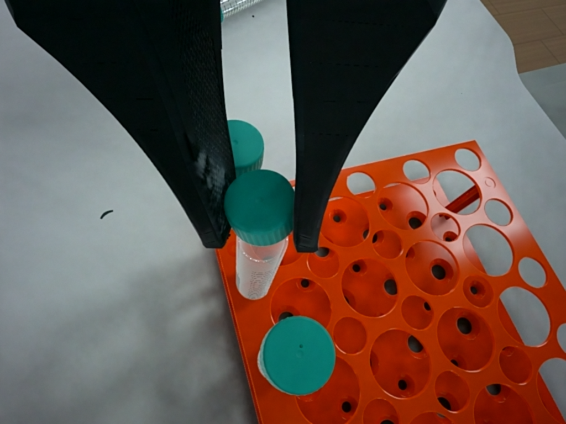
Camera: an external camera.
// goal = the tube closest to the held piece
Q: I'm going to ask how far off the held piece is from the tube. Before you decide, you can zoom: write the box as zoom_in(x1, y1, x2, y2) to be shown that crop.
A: zoom_in(200, 160, 330, 290)
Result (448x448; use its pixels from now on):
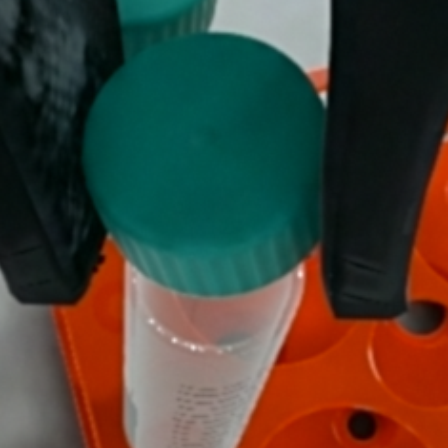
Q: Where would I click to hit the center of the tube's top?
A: x=215, y=270
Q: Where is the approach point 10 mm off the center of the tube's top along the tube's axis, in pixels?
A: x=224, y=232
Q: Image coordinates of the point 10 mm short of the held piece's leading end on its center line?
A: x=204, y=138
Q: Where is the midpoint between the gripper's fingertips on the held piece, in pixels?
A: x=220, y=252
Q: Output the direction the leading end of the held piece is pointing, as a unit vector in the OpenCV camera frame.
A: [0.08, 0.41, 0.91]
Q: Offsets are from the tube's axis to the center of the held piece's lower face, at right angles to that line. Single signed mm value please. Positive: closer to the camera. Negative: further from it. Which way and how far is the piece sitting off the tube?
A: -6.1
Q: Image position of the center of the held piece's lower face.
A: x=220, y=187
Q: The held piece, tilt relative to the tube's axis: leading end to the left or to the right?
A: Right
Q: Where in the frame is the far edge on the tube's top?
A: x=233, y=189
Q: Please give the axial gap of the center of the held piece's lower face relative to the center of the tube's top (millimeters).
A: 5.2 mm
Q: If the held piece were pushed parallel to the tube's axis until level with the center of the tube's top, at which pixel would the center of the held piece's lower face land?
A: x=215, y=208
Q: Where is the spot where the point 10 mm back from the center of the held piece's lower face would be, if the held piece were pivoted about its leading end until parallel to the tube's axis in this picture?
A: x=229, y=140
